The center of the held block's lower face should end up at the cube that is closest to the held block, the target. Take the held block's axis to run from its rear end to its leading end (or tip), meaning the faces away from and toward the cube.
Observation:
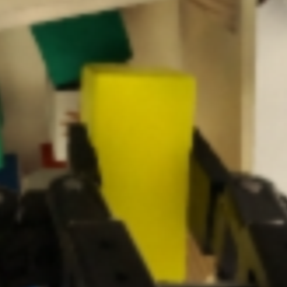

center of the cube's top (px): (97, 124)
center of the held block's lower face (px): (122, 153)
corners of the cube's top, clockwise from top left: (54, 90), (143, 84), (136, 156), (53, 162)
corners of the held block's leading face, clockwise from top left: (82, 63), (169, 65), (161, 241), (75, 239)
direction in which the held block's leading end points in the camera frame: [-0.06, -0.06, 1.00]
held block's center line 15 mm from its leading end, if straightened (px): (133, 183)
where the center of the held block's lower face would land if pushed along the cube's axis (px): (113, 128)
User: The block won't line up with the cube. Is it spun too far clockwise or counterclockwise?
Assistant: It's spun 3° too far clockwise.
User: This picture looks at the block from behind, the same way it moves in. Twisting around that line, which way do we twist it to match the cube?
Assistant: Counterclockwise.
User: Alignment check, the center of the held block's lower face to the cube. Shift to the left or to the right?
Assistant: left
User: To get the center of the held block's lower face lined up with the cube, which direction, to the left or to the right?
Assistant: left
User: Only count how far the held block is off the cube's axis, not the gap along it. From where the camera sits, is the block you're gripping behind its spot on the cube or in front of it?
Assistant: Behind
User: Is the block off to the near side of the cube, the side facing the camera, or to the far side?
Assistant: far
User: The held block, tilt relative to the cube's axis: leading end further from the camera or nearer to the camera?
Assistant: further
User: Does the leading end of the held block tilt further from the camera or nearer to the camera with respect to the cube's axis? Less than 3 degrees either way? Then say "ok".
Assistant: further
